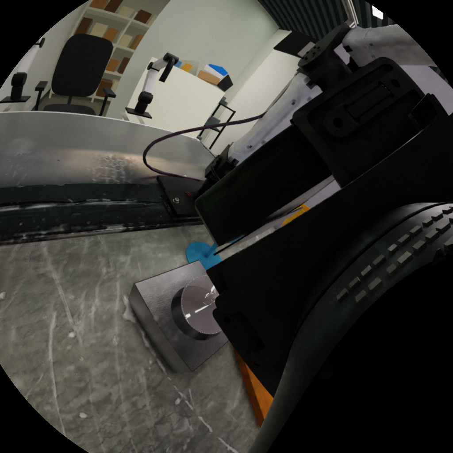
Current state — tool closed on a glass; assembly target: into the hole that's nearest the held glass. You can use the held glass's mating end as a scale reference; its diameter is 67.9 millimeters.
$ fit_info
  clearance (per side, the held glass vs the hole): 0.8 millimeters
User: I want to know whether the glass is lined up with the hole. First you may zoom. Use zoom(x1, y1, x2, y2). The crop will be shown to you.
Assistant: zoom(150, 270, 260, 380)
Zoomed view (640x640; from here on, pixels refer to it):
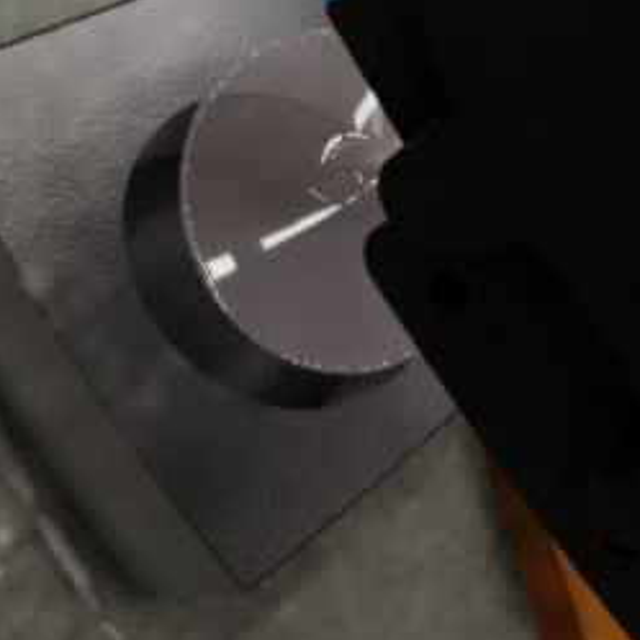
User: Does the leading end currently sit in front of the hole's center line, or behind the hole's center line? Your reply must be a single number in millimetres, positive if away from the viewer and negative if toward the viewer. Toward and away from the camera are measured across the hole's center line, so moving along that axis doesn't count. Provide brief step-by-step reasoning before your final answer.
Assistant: Leading end at (341, 199), hole at (287, 244)
Gap along the axis ≈ 17.1 mm
Pushed straight in, it lands at (301, 229)
Its miss has a component of 19.6 px away from the viewer
Scale that way ≈ 4.03 px/mm
Offset = 19.6 / 4.03 = 4.9 mm
Final answer: 4.9
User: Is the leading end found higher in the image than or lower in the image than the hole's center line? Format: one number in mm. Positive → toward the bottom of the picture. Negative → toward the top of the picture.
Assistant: -0.8
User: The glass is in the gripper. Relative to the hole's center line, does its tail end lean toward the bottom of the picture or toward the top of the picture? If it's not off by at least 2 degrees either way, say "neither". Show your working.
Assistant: Leading end at (341, 199)
10 mm back along its center line: (369, 193)
If it were straight, that would be at (367, 180)
The difference has a component of 11.9 px toward the bottom of the picture
At about 5.38 px/mm, that's 11.9 / 5.38 = 2.2 mm
Its tail end leans asin(2.2 / 10) = 13° that way, so its leading end points toward the top of the picture
Final answer: down
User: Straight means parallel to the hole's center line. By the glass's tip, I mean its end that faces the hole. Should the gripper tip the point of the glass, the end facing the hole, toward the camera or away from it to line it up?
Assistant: Toward the camera
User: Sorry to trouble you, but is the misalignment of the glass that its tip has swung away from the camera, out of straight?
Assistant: Yes
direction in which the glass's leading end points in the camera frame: [-0.60, 0.45, 0.66]
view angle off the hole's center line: 33 degrees
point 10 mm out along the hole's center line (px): (310, 227)
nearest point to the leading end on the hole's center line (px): (327, 215)
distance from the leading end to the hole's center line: 4.9 mm
